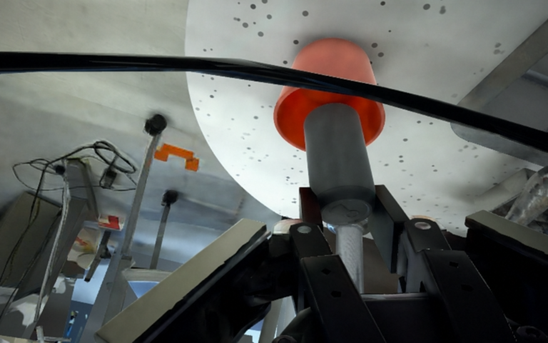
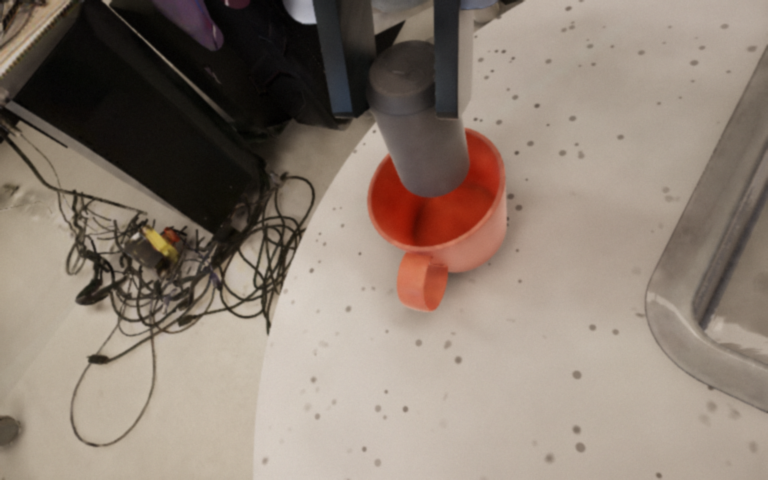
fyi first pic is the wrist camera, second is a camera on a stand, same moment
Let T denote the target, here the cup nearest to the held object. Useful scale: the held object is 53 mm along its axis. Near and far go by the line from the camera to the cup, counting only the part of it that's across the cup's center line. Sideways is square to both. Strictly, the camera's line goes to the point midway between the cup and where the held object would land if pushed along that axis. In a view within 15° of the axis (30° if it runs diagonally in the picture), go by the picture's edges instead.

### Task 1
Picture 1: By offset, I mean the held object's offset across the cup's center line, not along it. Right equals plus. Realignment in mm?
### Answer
-1.5 mm

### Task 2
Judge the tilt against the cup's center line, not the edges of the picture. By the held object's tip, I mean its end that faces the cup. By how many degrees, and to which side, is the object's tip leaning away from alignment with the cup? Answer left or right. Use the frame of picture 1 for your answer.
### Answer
9 degrees, left

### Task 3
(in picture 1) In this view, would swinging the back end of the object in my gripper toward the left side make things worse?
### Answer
No

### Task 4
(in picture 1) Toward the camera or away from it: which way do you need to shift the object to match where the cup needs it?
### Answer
Away

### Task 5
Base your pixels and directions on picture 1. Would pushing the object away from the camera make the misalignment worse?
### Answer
No
